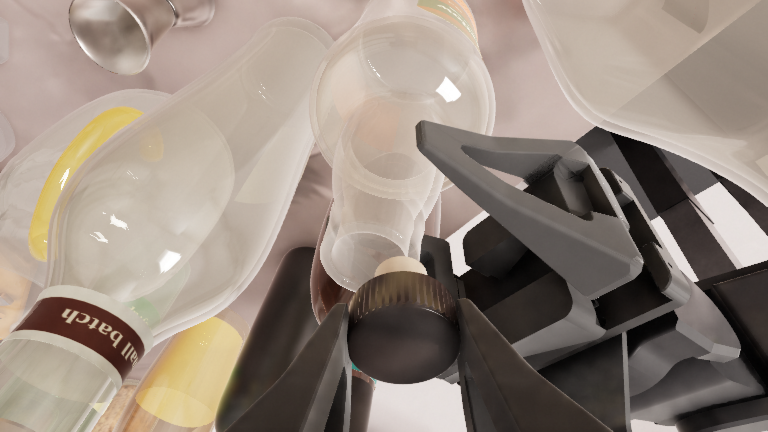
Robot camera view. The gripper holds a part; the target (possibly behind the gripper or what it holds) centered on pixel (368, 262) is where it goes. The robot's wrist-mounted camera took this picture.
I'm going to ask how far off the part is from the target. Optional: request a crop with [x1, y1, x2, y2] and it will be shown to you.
[290, 190, 520, 420]
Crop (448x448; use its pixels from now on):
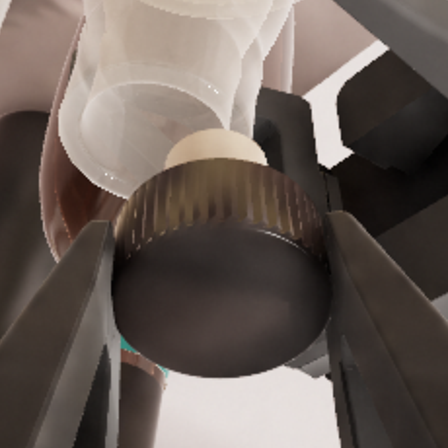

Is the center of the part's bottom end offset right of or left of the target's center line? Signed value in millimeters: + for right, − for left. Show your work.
Leading end at (215, 166), target at (152, 141)
Gap along the axis ≈ 2.7 mm
Pushed straight in, it lands at (217, 153)
Its miss has a component of 65.8 px right
Scale that way ≈ 6.54 px/mm
Offset = 65.8 / 6.54 = 10.1 mm
Answer: 10.1

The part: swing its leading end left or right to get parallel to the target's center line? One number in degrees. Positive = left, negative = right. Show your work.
Leading end at (215, 166)
20 mm back along its center line: (219, 264)
If it were straight, that would be at (201, 276)
The difference has a component of 15.5 px right
At about 7.65 px/mm, that's 15.5 / 7.65 = 2.0 mm
Its back end leans asin(2.0 / 20) = 6° that way, so its leading end points left
Answer: -6

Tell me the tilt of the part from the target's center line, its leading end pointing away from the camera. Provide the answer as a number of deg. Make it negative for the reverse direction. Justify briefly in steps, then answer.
If it were straight, the part would be seen about 47° from end-on
It's seen about 39° from end-on
Its back end leans 47 - 39 = 8° closer to the camera, so its leading end points farther from the camera
Answer: 8

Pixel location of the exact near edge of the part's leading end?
(223, 125)

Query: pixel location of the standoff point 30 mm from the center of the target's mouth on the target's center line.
(116, 310)

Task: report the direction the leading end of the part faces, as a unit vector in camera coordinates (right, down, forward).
[0.01, -0.52, 0.85]
